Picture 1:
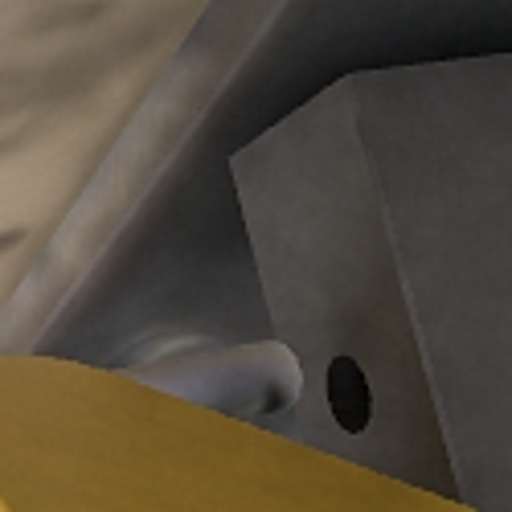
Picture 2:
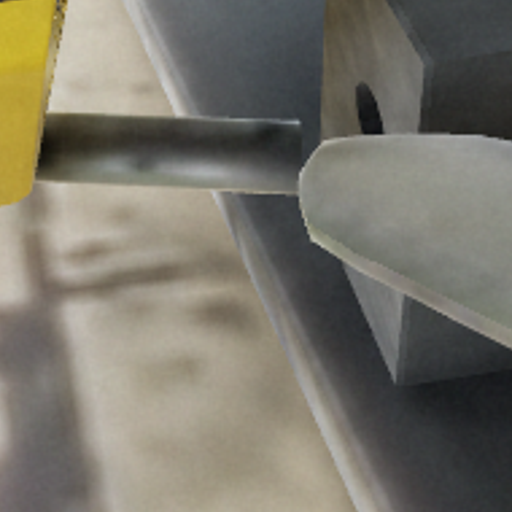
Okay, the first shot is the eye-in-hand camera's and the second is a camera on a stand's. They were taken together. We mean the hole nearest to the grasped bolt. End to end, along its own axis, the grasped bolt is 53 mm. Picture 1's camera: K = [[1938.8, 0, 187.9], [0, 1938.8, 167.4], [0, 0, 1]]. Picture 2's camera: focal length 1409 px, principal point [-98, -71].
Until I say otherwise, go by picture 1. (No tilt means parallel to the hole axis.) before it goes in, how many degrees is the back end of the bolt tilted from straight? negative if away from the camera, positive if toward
+15°

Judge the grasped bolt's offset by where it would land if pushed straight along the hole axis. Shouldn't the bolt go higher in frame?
No

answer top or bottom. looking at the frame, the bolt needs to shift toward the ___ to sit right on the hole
bottom
